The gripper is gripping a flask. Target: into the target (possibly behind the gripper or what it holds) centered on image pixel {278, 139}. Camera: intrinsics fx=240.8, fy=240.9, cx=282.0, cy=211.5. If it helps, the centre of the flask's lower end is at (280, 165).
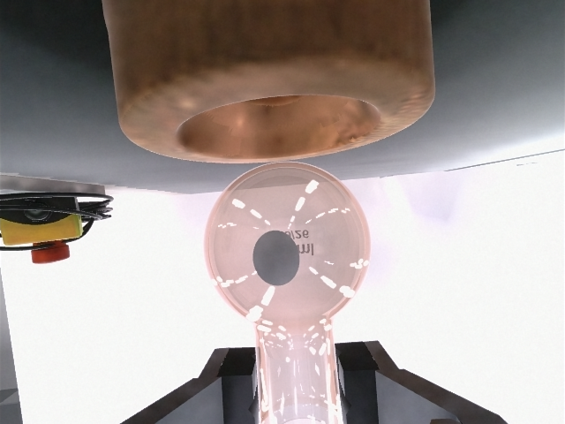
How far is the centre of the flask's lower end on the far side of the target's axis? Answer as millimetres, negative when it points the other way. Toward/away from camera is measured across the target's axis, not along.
7.7
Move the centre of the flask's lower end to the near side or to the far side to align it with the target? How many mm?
7.7 mm to the near side
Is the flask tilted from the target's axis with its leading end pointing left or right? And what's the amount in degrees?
1 deg right
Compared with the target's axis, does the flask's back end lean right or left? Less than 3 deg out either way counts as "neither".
neither
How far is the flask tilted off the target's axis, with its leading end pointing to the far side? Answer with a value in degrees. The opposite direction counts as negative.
10
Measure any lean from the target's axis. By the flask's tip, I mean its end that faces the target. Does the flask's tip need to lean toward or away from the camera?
It needs to lean toward the camera.
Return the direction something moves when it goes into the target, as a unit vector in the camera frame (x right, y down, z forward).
[-0.09, -0.99, -0.04]
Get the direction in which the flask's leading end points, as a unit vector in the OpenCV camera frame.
[-0.08, -0.99, 0.13]
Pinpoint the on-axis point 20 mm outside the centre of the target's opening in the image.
(285, 206)
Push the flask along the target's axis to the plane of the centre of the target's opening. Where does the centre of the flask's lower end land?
(278, 145)
